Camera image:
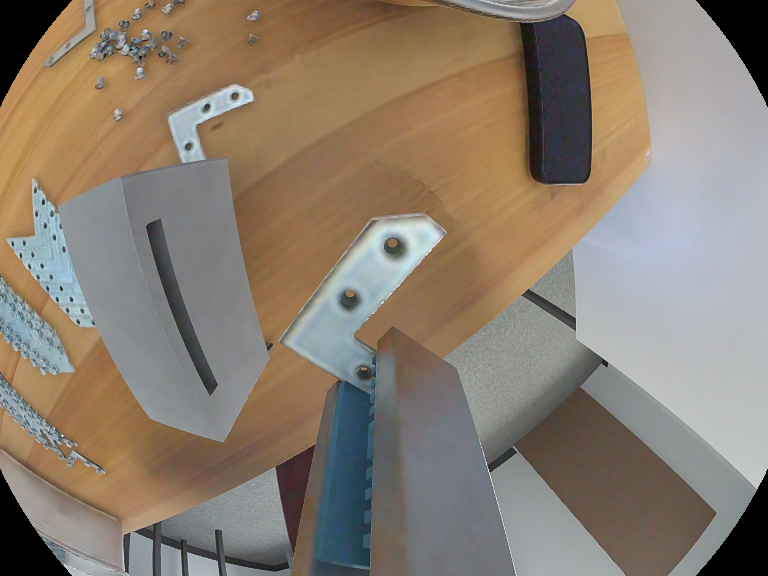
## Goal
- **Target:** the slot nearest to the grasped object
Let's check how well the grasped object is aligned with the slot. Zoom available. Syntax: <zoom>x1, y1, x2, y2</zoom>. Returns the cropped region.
<zoom>90, 120, 520, 550</zoom>
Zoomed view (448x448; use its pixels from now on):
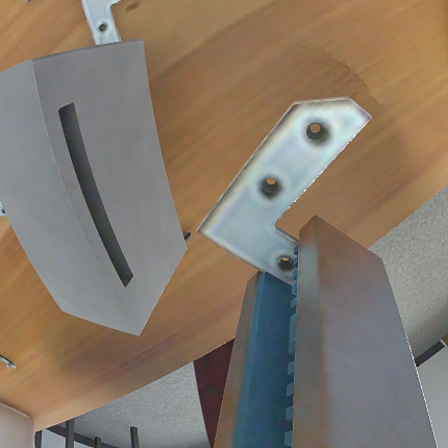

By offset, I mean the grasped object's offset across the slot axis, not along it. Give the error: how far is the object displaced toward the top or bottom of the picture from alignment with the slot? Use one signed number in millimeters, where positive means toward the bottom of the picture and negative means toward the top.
+4 mm

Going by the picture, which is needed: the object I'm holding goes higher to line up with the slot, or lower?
higher

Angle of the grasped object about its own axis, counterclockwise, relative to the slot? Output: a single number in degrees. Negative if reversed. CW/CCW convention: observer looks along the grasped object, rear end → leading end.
-1

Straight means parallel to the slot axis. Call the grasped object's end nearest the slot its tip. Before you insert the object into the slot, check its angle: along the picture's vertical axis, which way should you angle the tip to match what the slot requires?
Up

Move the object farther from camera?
No

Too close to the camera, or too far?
Too far.
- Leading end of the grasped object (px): (196, 229)
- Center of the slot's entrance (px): (96, 206)
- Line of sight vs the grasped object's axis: 65°
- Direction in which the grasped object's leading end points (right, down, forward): [-0.99, 0.09, 0.07]
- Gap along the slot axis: 27 mm
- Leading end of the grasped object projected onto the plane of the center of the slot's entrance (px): (112, 222)
